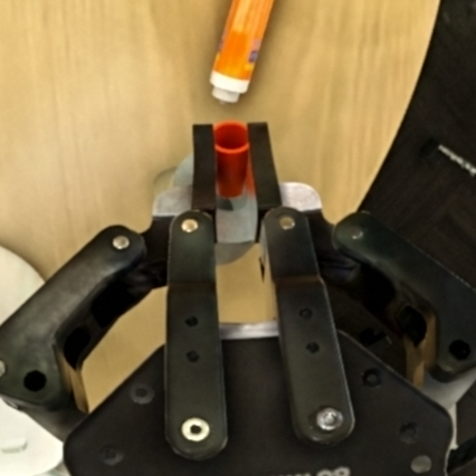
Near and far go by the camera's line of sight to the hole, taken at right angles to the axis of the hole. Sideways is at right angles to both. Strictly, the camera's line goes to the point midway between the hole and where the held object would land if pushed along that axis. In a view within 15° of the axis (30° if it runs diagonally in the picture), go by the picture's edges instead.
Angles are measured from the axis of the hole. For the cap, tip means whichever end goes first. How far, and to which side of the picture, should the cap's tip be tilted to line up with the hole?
19.5° to the left
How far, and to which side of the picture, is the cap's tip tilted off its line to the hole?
19.5° to the right
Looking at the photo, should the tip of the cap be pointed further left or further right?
It should be pointed further left.
